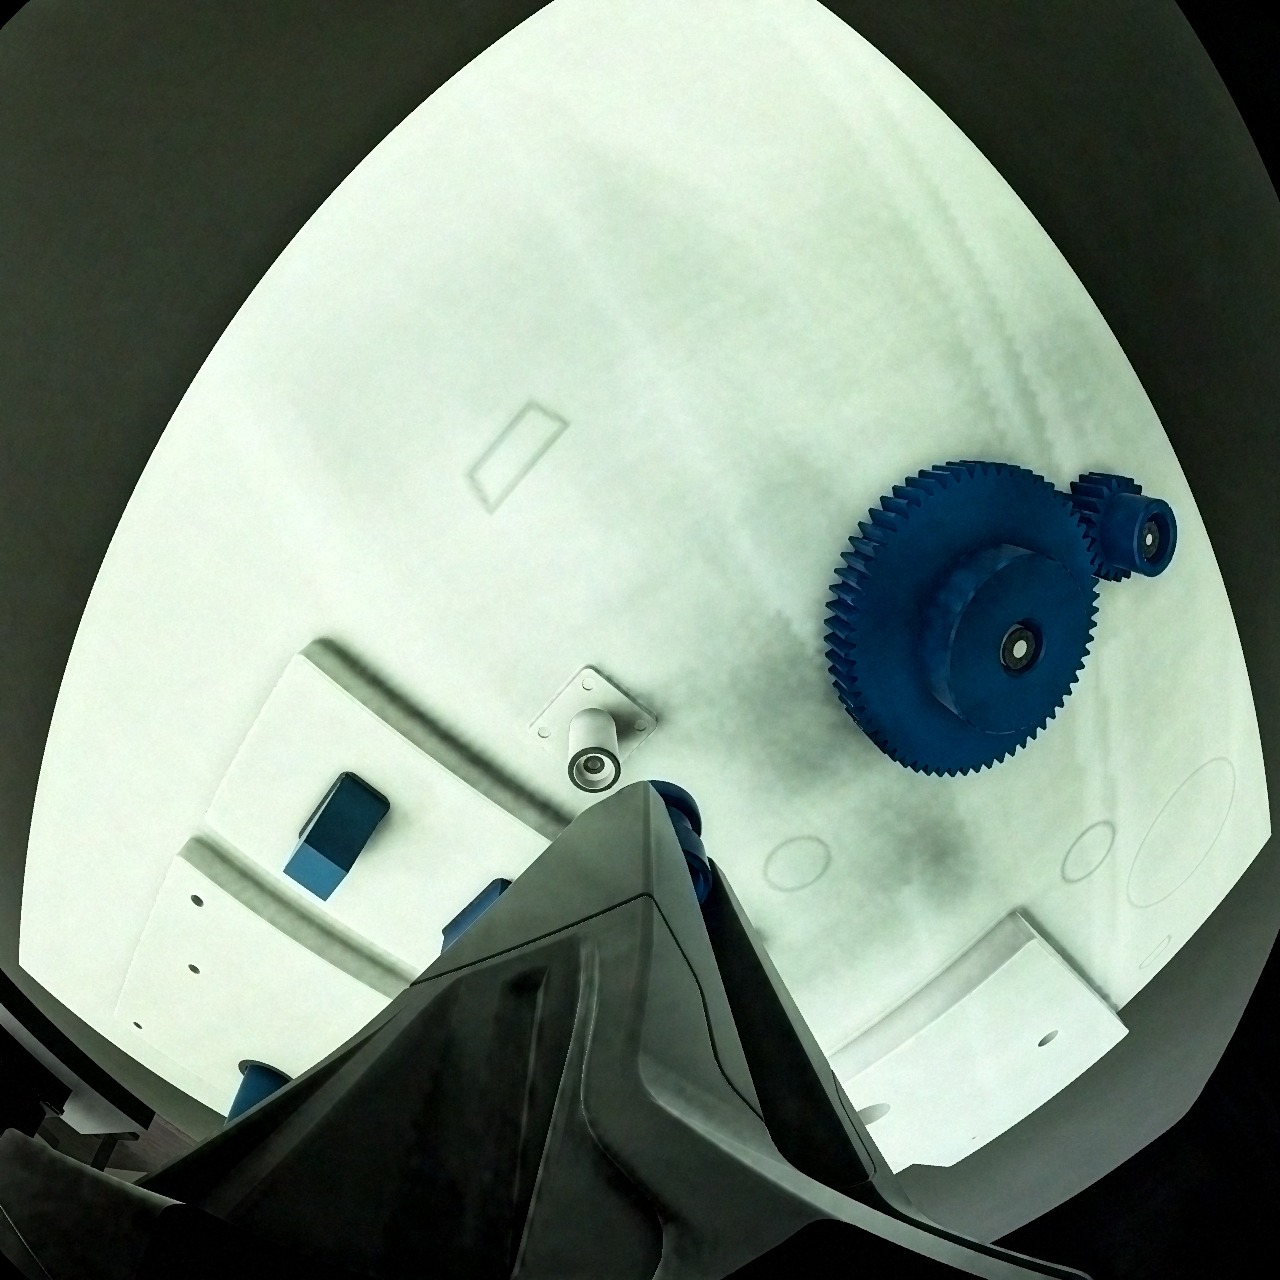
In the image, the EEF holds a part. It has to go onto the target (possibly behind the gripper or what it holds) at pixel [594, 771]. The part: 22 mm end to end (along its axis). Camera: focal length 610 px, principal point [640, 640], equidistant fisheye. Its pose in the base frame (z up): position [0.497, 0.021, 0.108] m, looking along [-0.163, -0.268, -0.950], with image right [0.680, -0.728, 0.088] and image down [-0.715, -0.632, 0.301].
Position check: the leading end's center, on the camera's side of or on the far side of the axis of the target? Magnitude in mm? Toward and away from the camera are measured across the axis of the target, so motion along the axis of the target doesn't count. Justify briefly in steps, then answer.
Leading end at [650, 819], target at [594, 771]
Gap along the axis ≈ 9.5 mm
Pushed straight on, it lands at [643, 786]
Its miss has a component of 20.2 px away from the camera
Scale that way ≈ 5.36 px/mm
Offset = 20.2 / 5.36 = 3.8 mm
Answer: Far side, 3.8 mm

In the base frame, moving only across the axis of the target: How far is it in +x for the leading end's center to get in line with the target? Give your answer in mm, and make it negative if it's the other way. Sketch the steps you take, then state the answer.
Move right ≈ -7.6 mm, along [0.74, -0.67, 0.00]
Move away from the camera ≈ -3.8 mm, along [-0.67, -0.74, 0.00]
x: -7.6 × 0.74 + -3.8 × -0.67 = -3.1 mm
Answer: -3.1

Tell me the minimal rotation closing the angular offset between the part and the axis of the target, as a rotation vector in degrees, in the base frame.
[0, 2, 0]

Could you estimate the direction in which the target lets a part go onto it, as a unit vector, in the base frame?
[0.00, 0.00, -1.00]

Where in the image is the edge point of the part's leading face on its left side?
[599, 824]

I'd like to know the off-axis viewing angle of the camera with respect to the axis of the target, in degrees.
30 deg

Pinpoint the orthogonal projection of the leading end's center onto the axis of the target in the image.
[595, 804]
